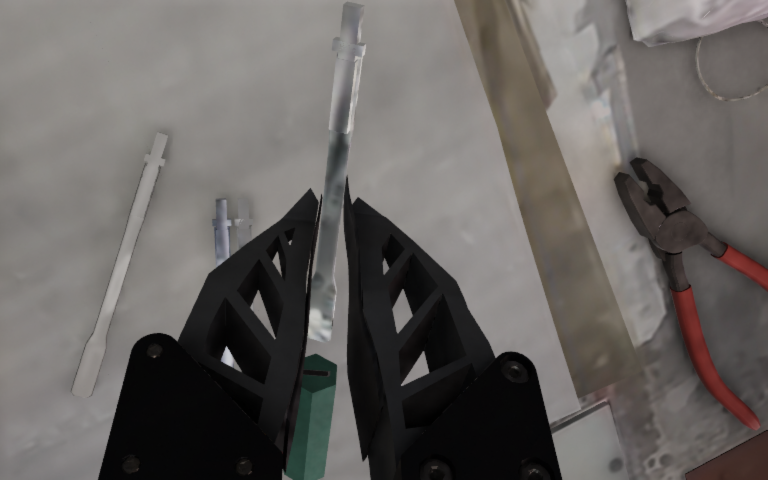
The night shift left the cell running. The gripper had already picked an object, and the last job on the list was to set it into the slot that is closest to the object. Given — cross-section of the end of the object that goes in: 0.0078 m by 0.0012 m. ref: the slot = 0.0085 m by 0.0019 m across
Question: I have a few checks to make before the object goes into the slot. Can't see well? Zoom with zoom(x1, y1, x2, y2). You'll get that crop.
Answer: zoom(200, 260, 390, 450)
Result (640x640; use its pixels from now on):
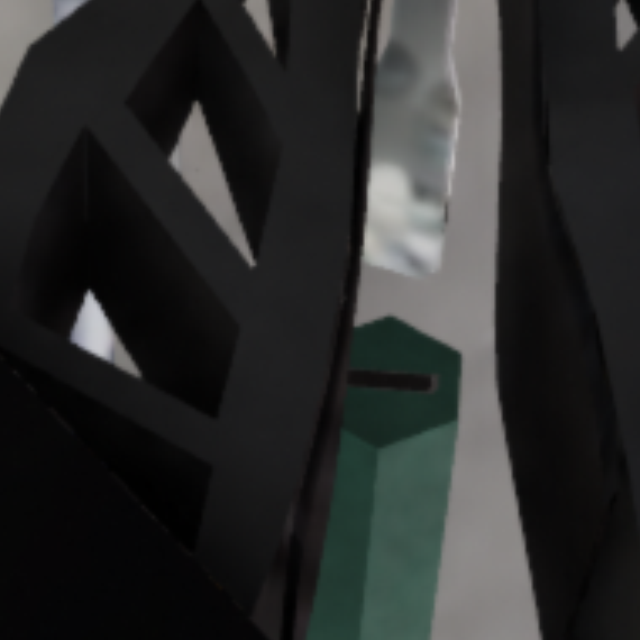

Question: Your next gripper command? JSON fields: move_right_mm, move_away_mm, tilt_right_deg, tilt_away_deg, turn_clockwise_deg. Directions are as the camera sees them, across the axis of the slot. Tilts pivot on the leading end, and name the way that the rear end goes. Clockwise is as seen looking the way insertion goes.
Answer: {"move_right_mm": 0.2, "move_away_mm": 4.0, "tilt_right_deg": -1, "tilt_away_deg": -4, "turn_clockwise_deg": -17}

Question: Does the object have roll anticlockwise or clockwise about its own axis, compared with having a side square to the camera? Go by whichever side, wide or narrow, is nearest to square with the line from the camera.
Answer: clockwise

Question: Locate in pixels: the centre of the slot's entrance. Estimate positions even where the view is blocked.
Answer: (384, 380)

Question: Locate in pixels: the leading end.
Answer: (394, 268)

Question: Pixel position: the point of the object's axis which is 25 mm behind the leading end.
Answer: (420, 35)

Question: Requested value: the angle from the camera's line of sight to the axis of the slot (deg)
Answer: 40°

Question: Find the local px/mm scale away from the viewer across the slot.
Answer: 8.5

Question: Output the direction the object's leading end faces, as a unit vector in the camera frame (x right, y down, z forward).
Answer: [-0.14, 0.82, 0.56]

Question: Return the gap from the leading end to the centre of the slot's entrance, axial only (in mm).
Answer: 19.2 mm

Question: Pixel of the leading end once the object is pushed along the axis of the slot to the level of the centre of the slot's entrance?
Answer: (379, 414)

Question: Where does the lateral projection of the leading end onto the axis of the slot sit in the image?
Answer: (399, 234)
